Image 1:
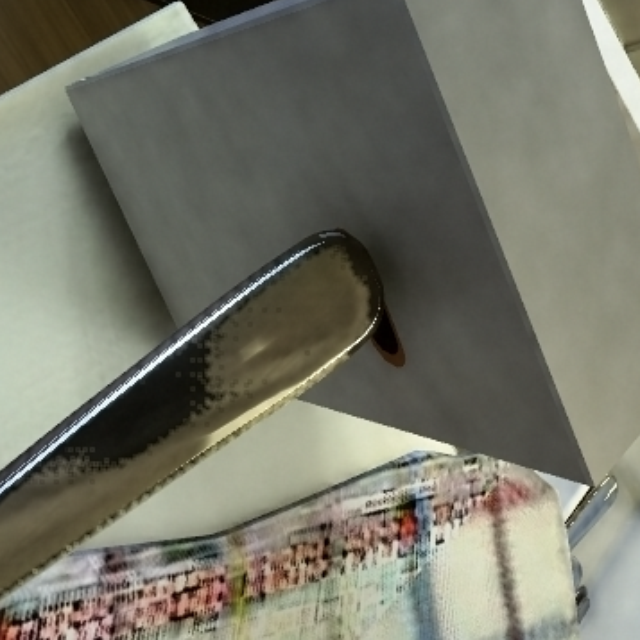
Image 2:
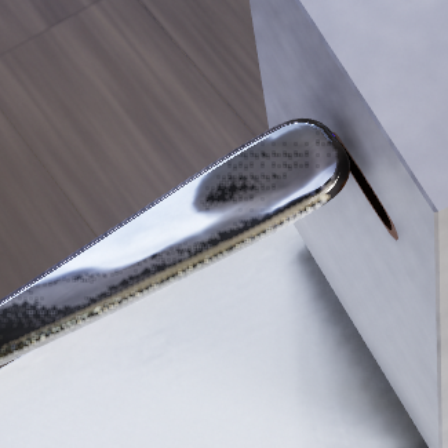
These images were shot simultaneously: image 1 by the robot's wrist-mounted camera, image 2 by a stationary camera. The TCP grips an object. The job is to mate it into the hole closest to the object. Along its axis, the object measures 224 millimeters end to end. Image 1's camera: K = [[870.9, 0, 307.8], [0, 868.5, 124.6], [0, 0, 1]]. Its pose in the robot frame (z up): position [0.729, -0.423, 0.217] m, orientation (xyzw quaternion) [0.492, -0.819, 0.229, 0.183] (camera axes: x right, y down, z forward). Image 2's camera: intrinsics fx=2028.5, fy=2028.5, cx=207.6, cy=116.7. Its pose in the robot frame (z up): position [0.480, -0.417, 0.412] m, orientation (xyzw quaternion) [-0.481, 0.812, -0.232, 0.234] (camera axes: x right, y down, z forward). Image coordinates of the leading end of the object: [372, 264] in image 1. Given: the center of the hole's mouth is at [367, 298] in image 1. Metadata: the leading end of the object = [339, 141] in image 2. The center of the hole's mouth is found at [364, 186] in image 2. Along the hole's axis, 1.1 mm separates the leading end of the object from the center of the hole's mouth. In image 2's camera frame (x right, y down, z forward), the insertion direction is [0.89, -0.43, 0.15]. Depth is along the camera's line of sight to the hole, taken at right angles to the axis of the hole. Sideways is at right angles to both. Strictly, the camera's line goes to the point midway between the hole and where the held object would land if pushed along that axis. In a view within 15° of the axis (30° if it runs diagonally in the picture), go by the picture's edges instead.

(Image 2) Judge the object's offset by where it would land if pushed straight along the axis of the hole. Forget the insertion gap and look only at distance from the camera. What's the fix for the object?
Move it away from the camera.
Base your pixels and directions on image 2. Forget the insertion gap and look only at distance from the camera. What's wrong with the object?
Too close to the camera.
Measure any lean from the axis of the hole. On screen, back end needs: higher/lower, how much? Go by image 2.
Higher, 4°
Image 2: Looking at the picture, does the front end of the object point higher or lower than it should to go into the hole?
higher
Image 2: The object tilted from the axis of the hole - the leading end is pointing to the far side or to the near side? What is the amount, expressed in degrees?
Near side, 3°
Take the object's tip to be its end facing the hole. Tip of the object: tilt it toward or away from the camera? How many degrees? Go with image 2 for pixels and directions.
Away, 3°
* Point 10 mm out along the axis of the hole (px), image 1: [323, 331]
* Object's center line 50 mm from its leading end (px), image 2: [108, 274]
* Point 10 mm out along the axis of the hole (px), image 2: [318, 209]
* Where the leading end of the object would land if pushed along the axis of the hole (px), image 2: [344, 139]
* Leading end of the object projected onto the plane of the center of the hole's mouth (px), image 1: [377, 261]
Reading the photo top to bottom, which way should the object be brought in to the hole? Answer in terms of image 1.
Toward the bottom
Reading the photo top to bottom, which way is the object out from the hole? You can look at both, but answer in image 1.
Toward the top
